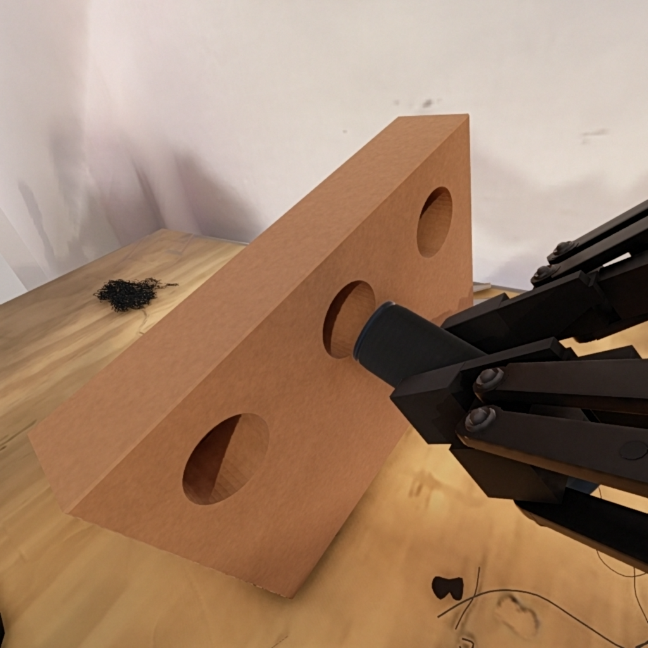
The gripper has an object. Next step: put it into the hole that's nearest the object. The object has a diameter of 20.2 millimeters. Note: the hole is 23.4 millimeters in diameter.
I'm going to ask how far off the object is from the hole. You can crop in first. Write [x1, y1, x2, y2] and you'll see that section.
[260, 260, 440, 440]
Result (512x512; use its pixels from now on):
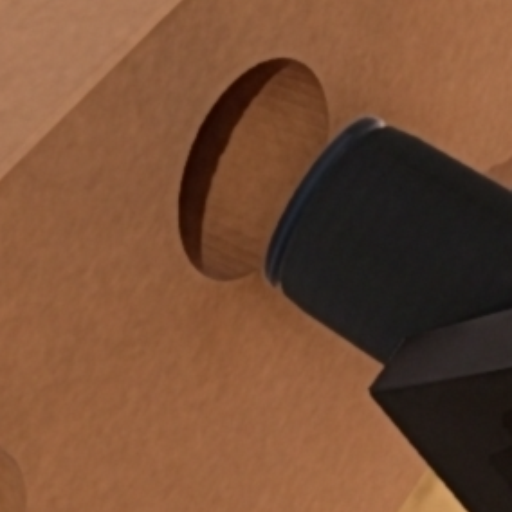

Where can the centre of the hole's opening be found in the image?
(258, 171)

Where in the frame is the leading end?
(319, 199)

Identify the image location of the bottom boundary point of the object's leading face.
(268, 283)

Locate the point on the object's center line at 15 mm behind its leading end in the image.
(452, 282)

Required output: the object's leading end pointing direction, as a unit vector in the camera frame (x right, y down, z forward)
[-0.79, -0.51, 0.35]

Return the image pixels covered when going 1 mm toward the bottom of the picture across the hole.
10.0

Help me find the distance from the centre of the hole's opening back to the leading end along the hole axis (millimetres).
5.8 mm

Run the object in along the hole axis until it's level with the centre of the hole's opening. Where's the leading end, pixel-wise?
(273, 181)

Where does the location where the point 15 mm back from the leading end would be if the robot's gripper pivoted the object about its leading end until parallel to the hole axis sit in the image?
(453, 254)

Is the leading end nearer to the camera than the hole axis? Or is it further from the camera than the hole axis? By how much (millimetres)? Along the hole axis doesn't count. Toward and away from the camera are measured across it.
Further, 3.2 mm

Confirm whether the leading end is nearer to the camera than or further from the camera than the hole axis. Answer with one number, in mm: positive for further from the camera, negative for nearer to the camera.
+3.2

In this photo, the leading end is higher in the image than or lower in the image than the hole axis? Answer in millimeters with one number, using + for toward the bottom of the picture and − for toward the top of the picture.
+0.3

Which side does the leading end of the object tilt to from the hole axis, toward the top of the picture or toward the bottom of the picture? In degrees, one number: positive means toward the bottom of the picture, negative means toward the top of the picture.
-9.5

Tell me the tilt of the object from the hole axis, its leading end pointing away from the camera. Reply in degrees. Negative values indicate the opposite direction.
-16.4

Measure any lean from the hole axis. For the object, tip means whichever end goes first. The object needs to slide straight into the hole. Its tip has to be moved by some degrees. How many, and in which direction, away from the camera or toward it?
16.4 degrees, away from the camera.
